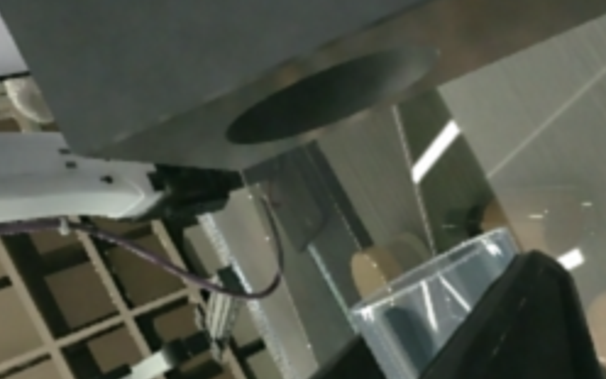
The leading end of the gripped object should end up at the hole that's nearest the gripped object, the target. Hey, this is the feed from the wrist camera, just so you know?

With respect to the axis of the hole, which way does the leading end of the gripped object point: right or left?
left

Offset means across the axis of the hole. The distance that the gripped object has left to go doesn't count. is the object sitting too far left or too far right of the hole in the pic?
too far right

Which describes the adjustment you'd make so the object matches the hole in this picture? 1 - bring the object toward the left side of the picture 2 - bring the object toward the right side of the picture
1

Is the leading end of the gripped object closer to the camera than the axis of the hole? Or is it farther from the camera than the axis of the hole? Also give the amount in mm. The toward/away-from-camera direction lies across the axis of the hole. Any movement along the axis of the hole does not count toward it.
10.3 mm farther

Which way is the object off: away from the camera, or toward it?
away

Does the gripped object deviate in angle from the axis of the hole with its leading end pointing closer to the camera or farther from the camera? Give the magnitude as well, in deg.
3° farther
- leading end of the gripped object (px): (427, 268)
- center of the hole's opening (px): (335, 99)
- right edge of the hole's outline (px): (439, 57)
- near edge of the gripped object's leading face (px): (431, 275)
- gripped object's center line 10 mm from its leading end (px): (448, 308)
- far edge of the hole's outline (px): (344, 118)
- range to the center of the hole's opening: 10.5 cm
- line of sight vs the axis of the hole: 78°
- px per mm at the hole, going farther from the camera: 1.2
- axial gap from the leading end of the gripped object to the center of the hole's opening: 36.8 mm
